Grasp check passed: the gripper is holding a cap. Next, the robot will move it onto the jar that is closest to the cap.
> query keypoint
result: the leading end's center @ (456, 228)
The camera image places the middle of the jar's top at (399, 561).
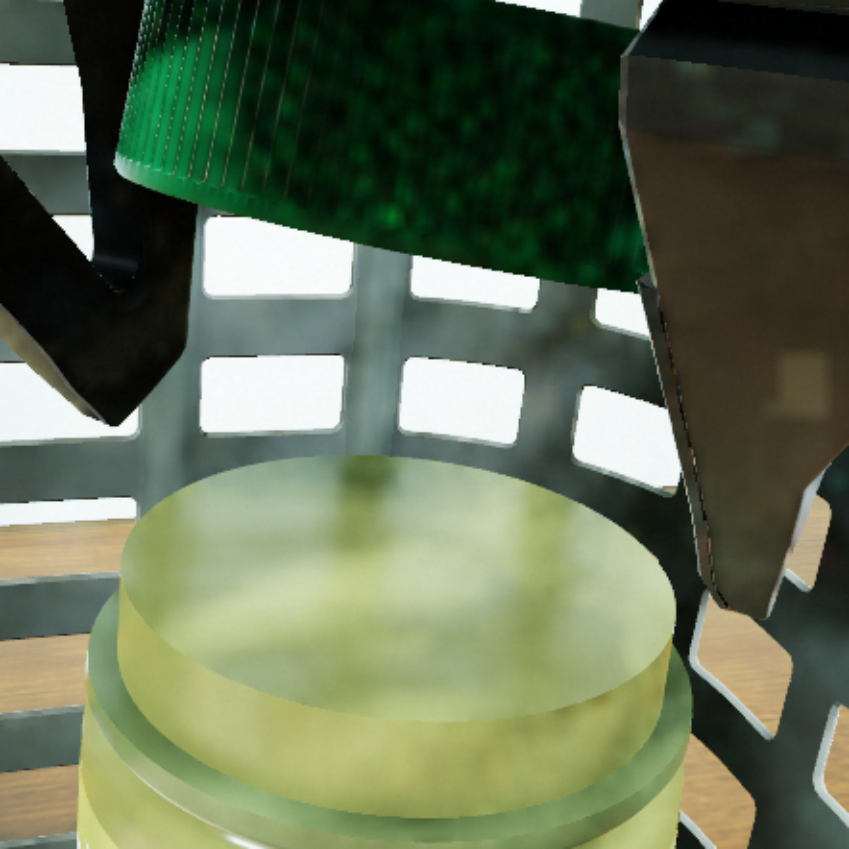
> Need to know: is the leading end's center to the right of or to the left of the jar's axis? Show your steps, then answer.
Leading end at (456, 228), jar at (399, 561)
Gap along the axis ≈ 38.5 mm
Pushed straight on, it lands at (425, 581)
Its miss has a component of 27.9 px right
Scale that way ≈ 9.36 px/mm
Offset = 27.9 / 9.36 = 3.0 mm
Answer: Right

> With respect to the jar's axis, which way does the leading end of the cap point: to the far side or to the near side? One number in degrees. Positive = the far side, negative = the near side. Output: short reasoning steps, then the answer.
If it were straight, the cap would be seen about 76° from end-on
It's seen about 85° from end-on
Its upper end leans 85 - 76 = 9° to the far side, so its leading end points to the near side
Answer: -9

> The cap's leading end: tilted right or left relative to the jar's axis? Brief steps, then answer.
Leading end at (456, 228)
20 mm back along its center line: (495, 25)
If it were straight, that would be at (474, 23)
The difference has a component of 22.0 px right
At about 10.46 px/mm, that's 22.0 / 10.46 = 2.1 mm
Its upper end leans asin(2.1 / 20) = 6° that way, so its leading end points left
Answer: Left

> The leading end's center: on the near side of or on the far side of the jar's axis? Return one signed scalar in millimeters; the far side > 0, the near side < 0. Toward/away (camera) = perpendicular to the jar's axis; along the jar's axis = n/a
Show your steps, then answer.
Leading end at (456, 228), jar at (399, 561)
Gap along the axis ≈ 38.5 mm
Pushed straight on, it lands at (425, 581)
Its miss has a component of 17.7 px to the near side
Scale that way ≈ 4.37 px/mm
Offset = 17.7 / 4.37 = 4.1 mm
Answer: -4.1

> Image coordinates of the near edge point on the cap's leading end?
(465, 266)

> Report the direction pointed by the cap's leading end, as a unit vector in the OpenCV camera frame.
[-0.18, 0.98, 0.12]
